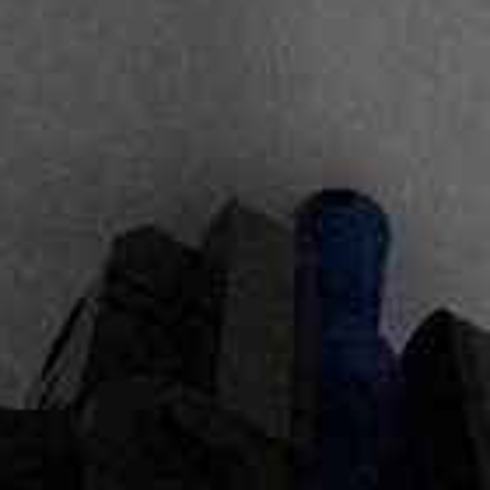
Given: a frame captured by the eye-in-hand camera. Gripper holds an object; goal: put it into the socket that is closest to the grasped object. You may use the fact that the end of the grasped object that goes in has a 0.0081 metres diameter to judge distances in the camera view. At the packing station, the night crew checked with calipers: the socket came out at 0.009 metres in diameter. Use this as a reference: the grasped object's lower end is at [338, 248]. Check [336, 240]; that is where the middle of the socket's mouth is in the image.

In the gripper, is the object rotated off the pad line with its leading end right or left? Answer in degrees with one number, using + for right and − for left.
2
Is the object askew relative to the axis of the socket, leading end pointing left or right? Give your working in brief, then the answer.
Leading end at [338, 248]
20 mm back along its center line: [318, 376]
If it were straight, that would be at [378, 353]
The difference has a component of 64.4 px left
At about 13.47 px/mm, that's 64.4 / 13.47 = 4.8 mm
Its tail end leans asin(4.8 / 20) = 14° that way, so its leading end points right
=> Right
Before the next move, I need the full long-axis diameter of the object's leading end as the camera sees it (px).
98 px
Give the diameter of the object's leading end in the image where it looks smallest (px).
85 px
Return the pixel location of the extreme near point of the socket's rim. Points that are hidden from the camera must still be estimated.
[318, 193]
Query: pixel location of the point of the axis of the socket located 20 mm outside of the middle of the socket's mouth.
[375, 343]
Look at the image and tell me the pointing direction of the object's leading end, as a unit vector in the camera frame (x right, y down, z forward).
[0.10, -0.46, 0.88]
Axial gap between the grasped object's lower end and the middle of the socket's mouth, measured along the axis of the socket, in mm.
1.6 mm
